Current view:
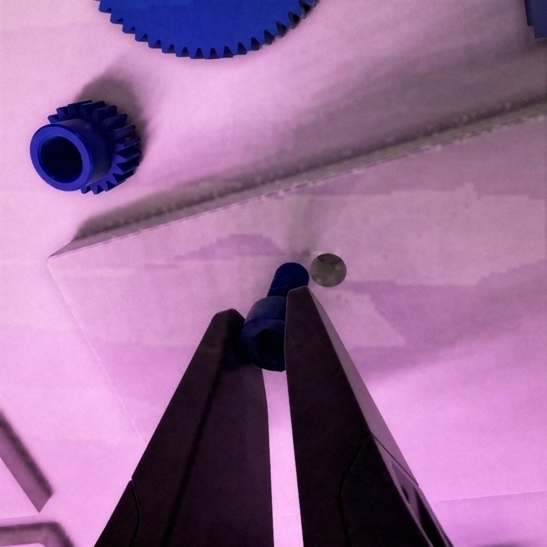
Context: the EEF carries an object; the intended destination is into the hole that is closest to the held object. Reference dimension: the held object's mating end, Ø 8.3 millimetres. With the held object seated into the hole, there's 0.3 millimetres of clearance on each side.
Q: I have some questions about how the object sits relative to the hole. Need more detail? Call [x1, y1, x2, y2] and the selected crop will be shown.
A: [220, 210, 380, 370]
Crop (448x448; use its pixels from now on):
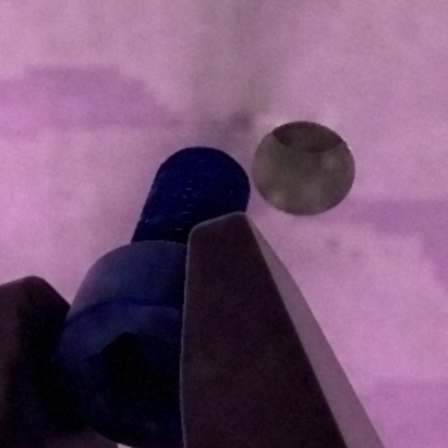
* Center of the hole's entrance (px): [302, 169]
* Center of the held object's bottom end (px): [203, 186]
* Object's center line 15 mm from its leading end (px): [173, 275]
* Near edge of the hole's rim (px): [313, 123]
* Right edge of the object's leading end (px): [250, 197]
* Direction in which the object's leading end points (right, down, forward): [0.19, -0.45, 0.87]
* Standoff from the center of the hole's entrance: 0.005 m
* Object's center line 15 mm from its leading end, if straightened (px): [179, 270]
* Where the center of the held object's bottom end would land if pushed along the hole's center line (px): [210, 161]
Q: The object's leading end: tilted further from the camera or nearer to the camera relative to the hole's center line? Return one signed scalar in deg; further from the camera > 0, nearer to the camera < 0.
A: -2
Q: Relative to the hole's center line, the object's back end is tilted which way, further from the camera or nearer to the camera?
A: Further
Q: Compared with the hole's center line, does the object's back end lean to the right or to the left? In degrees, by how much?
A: 1 degree left
